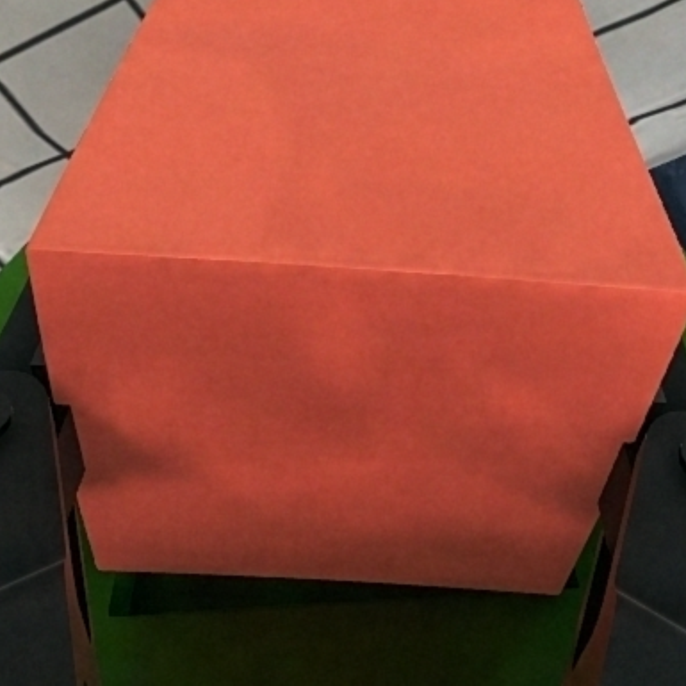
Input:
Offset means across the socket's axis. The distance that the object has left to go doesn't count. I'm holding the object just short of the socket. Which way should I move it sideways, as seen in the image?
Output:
Right.
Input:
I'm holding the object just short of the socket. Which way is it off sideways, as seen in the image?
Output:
Left.
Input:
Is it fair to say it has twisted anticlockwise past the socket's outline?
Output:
No
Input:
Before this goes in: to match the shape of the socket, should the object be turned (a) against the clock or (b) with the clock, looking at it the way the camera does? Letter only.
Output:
a
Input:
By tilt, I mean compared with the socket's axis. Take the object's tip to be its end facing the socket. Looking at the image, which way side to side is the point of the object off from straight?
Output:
Left
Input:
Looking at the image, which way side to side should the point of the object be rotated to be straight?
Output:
Right
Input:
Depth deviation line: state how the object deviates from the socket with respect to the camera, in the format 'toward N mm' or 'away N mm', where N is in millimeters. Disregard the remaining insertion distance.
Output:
toward 0.8 mm
